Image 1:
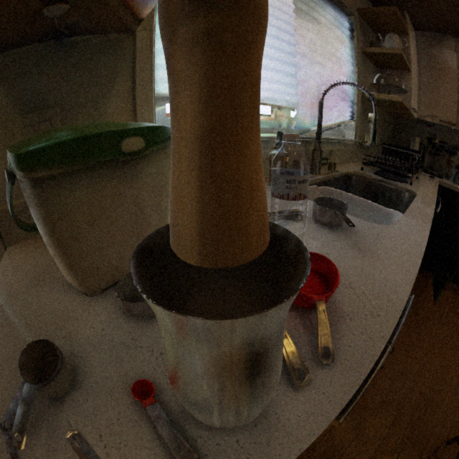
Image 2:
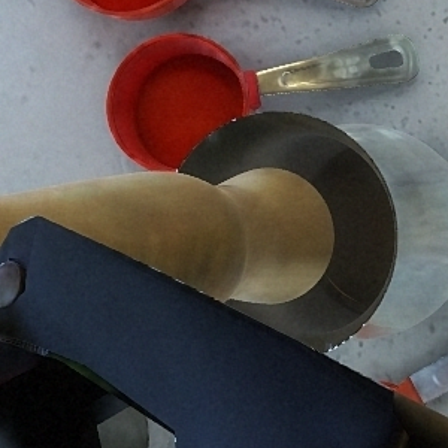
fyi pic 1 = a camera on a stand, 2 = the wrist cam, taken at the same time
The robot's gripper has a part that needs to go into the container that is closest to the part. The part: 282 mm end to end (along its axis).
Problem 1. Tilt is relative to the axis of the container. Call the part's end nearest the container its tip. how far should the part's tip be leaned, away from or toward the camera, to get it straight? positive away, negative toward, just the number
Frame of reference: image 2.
-2°
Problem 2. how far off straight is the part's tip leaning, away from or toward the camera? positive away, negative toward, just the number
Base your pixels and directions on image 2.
+2°
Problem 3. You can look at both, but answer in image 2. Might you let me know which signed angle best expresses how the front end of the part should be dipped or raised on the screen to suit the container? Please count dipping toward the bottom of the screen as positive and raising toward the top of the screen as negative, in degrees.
+2°
